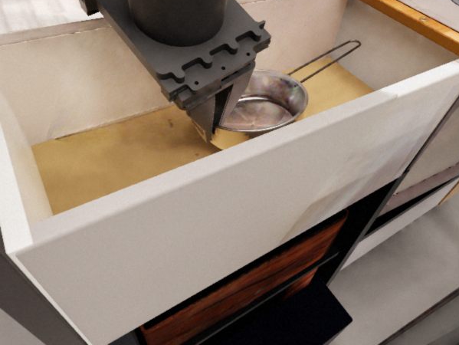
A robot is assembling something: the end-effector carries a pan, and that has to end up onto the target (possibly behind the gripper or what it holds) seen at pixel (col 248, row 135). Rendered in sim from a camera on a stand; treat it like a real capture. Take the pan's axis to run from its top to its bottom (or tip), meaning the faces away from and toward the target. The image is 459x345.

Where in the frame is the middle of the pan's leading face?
(252, 125)

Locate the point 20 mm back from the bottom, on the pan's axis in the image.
(251, 107)

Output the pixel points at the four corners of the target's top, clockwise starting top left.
(29, 145), (329, 56), (425, 127), (80, 300)

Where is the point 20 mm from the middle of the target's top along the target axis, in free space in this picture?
(251, 119)

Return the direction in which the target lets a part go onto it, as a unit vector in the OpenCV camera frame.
[-0.10, 0.67, 0.74]

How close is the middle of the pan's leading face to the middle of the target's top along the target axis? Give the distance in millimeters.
11.9 mm

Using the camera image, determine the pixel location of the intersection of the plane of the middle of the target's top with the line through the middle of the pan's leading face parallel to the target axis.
(250, 134)

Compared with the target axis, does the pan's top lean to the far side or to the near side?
far side

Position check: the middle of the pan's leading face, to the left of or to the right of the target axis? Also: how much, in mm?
1.6 mm right

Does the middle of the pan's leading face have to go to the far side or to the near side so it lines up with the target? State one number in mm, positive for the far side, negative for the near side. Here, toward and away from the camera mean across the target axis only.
-1.8

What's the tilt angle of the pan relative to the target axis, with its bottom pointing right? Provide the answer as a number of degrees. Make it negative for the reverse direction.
9

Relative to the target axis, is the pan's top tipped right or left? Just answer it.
left
